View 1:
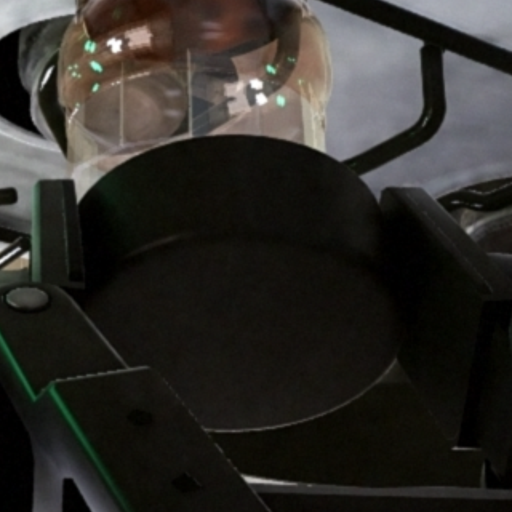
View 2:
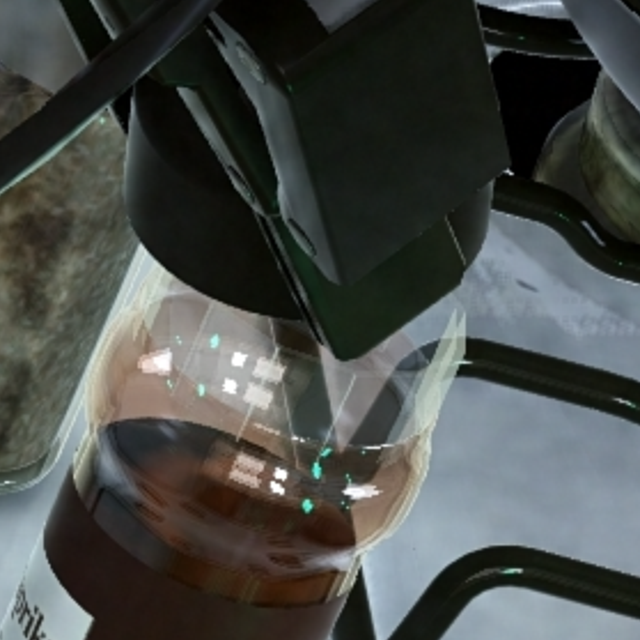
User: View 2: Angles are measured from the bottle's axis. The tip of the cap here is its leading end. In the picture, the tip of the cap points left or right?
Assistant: right
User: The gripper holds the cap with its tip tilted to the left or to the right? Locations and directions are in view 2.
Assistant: The tip is tilted to the right.
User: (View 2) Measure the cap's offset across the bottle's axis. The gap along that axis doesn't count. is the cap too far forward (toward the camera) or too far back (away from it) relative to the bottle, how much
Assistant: too far forward, 2 mm
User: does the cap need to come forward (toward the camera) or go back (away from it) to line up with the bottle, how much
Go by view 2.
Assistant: back, 2 mm
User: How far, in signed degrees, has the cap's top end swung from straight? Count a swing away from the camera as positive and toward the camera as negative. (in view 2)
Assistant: -13°
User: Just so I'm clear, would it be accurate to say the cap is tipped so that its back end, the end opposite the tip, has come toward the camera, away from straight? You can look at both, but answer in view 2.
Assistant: Yes
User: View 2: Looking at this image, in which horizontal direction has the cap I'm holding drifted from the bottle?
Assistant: To the left.
